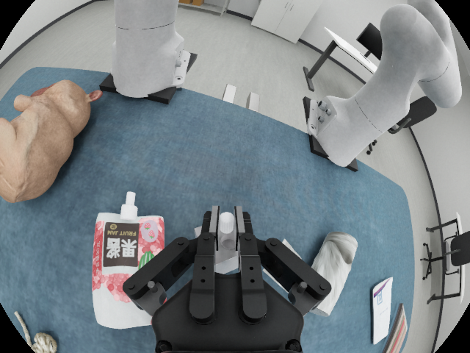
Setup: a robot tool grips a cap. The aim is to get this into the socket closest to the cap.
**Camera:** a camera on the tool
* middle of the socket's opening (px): (229, 241)
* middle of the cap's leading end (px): (226, 228)
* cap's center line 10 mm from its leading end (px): (226, 222)
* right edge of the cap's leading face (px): (233, 229)
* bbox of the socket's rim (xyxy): [220, 233, 238, 249]
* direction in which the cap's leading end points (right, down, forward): [-0.05, 0.82, 0.57]
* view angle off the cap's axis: 38.8 degrees
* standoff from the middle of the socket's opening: 13.0 mm
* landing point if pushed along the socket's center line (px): (226, 235)
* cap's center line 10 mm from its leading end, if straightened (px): (226, 223)
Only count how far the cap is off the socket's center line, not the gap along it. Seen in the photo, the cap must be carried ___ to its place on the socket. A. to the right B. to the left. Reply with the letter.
A
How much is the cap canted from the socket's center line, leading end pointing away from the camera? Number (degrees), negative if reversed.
-4.7
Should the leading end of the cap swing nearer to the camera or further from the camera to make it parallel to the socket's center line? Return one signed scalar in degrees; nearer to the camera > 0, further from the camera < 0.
-4.7
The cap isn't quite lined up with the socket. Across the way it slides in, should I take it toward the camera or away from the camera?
toward
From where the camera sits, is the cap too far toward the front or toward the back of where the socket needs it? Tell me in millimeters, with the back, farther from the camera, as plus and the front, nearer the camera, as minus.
+6.7 mm
